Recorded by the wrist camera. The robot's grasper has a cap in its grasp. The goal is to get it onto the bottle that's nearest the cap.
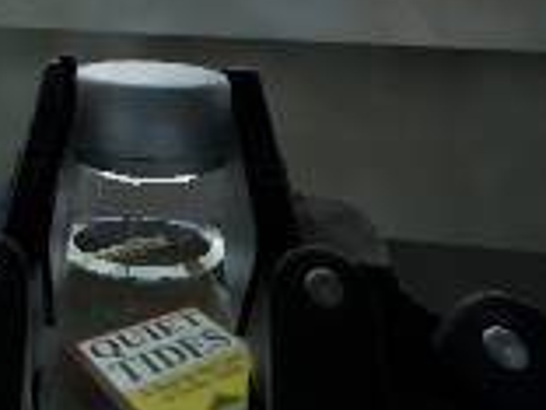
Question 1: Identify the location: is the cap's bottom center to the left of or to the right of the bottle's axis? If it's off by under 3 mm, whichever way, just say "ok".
ok
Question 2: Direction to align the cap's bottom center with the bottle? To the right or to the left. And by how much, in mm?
left, 1 mm
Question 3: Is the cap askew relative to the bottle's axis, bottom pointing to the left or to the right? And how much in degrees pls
0°
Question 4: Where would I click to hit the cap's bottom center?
(148, 151)
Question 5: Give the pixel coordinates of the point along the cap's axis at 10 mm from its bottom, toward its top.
(151, 95)
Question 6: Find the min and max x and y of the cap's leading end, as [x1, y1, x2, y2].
[67, 131, 229, 178]
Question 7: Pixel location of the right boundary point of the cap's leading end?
(229, 156)
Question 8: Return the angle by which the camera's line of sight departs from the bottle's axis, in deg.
74°
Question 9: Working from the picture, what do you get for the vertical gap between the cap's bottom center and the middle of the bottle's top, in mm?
2 mm
